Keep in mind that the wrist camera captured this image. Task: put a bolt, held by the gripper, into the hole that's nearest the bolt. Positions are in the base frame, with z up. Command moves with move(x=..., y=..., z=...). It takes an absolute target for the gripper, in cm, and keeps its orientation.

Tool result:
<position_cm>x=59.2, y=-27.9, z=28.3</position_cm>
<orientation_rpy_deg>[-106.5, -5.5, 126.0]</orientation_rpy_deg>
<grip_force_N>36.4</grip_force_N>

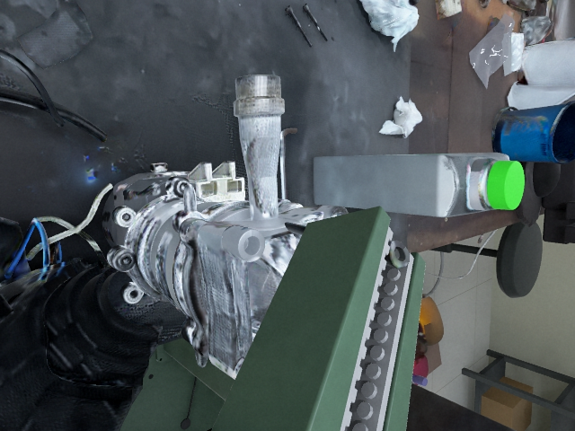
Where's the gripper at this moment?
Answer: x=59.2, y=-27.9, z=28.3
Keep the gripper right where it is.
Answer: move(x=59.2, y=-27.9, z=28.3)
